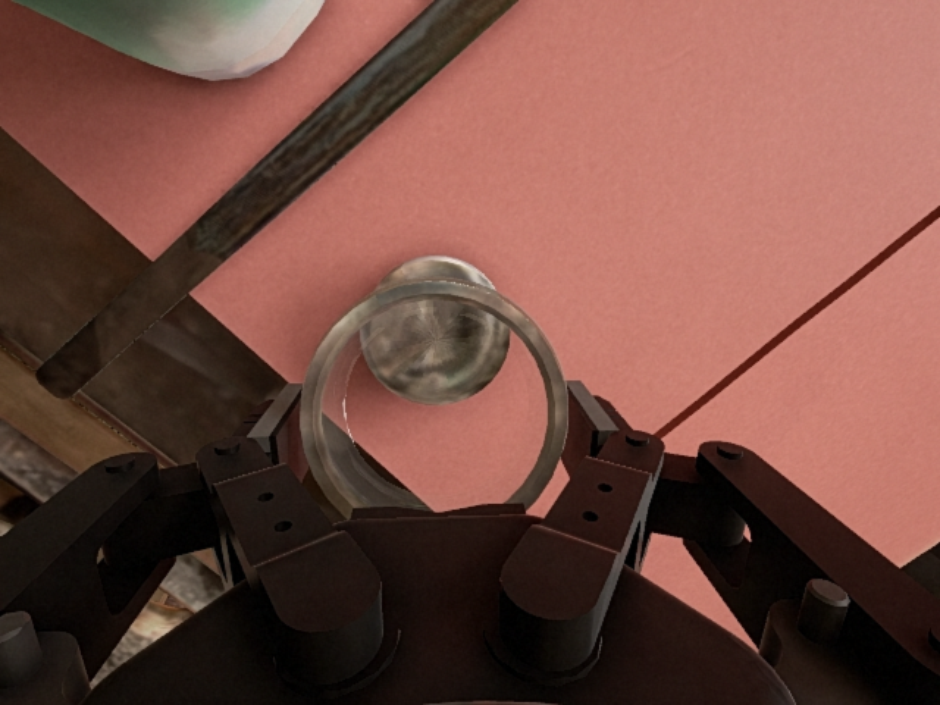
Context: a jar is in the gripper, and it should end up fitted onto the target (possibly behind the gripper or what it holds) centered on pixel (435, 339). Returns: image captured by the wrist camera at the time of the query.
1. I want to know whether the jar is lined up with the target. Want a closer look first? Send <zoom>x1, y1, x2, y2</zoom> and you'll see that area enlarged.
<zoom>260, 200, 700, 640</zoom>
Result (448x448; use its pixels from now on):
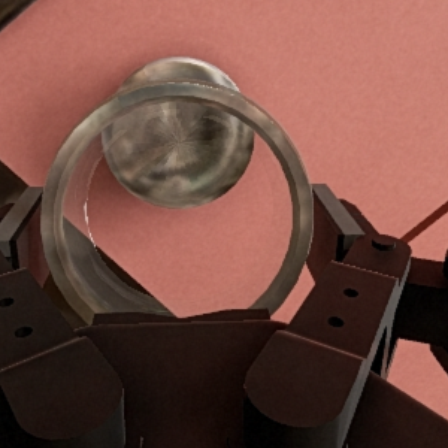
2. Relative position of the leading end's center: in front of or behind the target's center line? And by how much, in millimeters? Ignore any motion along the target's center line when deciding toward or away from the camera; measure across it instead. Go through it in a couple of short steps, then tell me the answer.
Leading end at [181, 206], target at [178, 141]
Gap along the axis ≈ 45.8 mm
Pushed straight on, it lands at [181, 166]
Its miss has a component of 24.3 px away from the viewer
Scale that way ≈ 2.12 px/mm
Offset = 24.3 / 2.12 = 11.5 mm
Answer: Behind, 11.5 mm
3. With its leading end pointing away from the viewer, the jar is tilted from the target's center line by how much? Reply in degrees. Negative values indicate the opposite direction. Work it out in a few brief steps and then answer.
If it were straight, the jar would be seen about 24° from end-on
It's seen about 2° from end-on
Its rear end leans 24 - 2 = 22° toward the viewer, so its leading end points away from the viewer
Answer: +22
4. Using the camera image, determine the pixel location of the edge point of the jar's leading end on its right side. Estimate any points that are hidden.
[277, 209]
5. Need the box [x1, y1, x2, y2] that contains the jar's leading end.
[82, 110, 277, 305]
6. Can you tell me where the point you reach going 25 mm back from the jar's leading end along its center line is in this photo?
[180, 209]
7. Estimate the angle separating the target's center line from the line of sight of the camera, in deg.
16 deg
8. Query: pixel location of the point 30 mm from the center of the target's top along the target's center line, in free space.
[176, 162]
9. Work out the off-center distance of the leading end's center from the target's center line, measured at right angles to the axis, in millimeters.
11.7 mm
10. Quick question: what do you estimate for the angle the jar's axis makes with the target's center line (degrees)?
21 deg
